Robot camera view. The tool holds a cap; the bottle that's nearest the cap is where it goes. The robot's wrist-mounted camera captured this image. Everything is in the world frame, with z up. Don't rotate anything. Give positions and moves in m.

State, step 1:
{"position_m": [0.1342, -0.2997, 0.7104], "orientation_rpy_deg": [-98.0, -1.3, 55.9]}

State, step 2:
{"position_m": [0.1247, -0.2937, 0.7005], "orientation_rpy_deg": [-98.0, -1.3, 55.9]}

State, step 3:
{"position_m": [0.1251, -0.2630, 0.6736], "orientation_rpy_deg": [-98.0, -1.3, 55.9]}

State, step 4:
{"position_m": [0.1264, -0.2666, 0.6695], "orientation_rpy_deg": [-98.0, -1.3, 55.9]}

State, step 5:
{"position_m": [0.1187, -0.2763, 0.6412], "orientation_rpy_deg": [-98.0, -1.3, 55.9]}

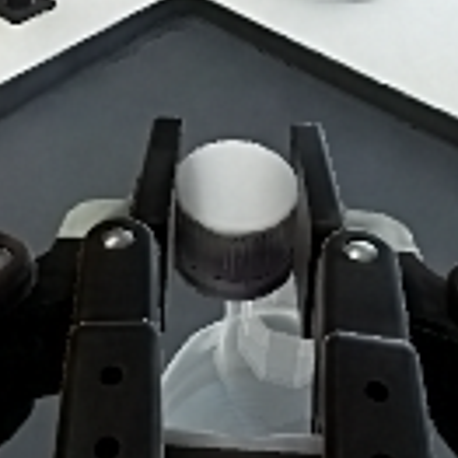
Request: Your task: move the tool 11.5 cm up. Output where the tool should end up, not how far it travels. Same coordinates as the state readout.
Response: [0.1187, -0.2763, 0.7562]

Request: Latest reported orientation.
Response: [-98.0, -1.3, 55.9]

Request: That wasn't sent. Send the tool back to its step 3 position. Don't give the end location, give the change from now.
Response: [0.0064, 0.0133, 0.0324]
